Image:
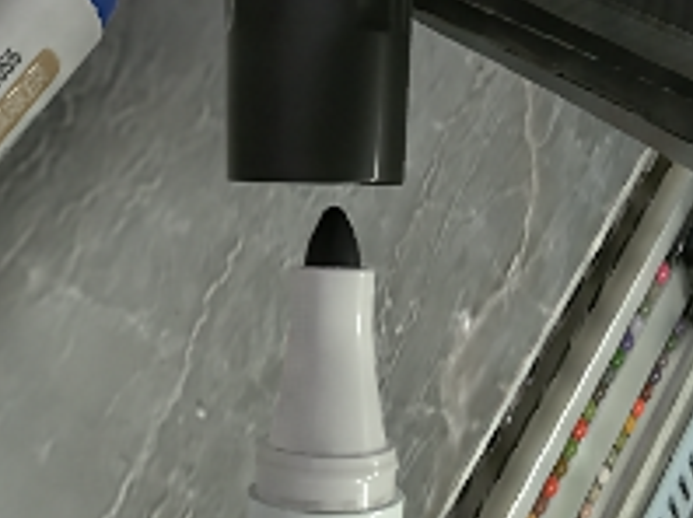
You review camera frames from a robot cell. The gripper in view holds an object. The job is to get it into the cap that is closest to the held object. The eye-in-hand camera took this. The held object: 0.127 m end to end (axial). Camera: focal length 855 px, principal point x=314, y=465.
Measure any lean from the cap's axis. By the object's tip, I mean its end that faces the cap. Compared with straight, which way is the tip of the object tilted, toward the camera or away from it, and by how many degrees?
Away from the camera, 4°
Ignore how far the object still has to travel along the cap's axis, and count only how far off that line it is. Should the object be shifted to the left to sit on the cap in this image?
Yes
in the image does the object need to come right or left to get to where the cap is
left
